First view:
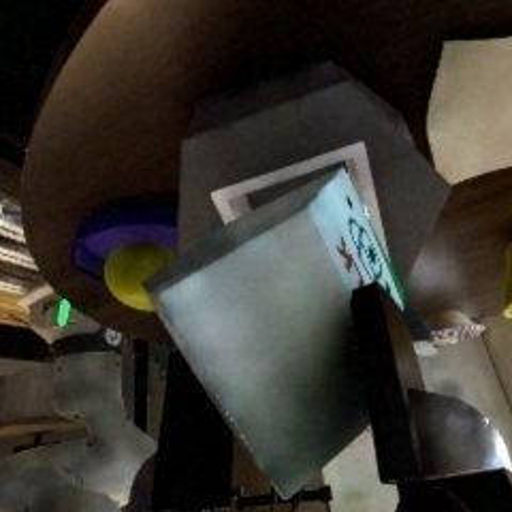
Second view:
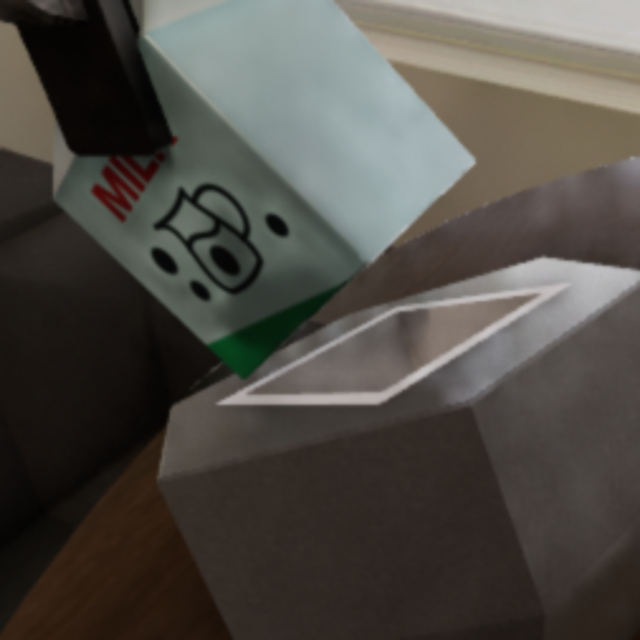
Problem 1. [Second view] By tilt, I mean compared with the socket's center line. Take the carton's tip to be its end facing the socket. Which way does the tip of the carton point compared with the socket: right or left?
Right
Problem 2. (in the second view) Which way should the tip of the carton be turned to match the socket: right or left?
Left
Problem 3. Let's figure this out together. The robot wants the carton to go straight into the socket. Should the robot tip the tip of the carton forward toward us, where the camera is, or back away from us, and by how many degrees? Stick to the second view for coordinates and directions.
Back away from us, 6 degrees.
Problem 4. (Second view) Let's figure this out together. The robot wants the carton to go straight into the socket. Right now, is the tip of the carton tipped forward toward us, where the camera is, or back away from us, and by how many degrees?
Forward toward us, 6 degrees.
